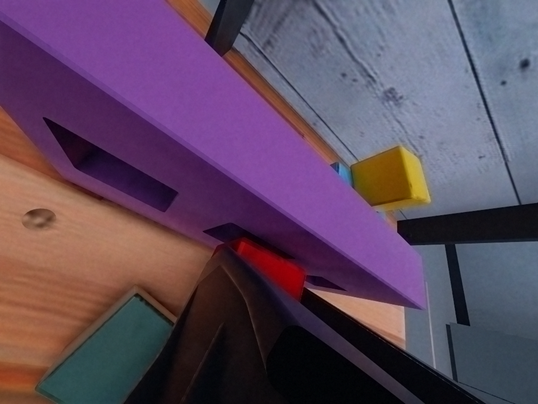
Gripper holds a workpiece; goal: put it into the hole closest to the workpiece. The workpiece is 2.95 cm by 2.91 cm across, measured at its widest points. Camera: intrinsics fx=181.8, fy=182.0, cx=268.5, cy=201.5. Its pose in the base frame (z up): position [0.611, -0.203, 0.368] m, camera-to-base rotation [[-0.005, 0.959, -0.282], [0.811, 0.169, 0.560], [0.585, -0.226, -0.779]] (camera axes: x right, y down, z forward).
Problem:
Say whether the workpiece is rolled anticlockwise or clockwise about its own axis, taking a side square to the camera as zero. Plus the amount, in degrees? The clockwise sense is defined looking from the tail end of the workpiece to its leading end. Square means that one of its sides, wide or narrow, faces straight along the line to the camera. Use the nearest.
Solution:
26° clockwise
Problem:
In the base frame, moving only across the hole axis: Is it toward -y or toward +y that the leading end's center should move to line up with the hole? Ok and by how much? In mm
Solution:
4.8 mm -y
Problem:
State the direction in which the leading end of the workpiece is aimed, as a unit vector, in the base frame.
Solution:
[-0.92, 0.40, -0.01]
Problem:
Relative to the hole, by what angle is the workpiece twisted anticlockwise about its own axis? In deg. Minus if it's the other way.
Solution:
+6
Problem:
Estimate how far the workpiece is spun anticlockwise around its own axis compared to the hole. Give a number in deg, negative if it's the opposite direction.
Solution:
+6
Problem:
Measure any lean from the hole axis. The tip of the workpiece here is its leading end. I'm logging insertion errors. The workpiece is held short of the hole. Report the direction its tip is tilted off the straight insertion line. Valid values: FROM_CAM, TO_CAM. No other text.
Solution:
FROM_CAM
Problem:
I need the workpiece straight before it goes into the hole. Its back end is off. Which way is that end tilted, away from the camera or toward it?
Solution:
Toward the camera.
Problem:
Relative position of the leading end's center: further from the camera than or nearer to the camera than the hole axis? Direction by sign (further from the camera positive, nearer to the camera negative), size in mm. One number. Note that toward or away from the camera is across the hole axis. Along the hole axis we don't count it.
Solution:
-1.8
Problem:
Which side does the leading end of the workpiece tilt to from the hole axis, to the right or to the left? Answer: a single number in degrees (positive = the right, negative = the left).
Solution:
+1
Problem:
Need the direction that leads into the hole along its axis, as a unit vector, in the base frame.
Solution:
[-0.93, 0.37, 0.00]
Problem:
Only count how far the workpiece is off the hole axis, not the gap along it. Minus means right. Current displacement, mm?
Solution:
-6.8 mm
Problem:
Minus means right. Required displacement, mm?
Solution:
6.8 mm
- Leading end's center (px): (258, 255)
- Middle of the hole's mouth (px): (245, 244)
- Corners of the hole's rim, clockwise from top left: (201, 231), (231, 221), (297, 259), (254, 257)
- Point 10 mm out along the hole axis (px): (236, 267)
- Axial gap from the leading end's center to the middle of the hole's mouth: 3.1 mm
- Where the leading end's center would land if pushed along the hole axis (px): (261, 248)
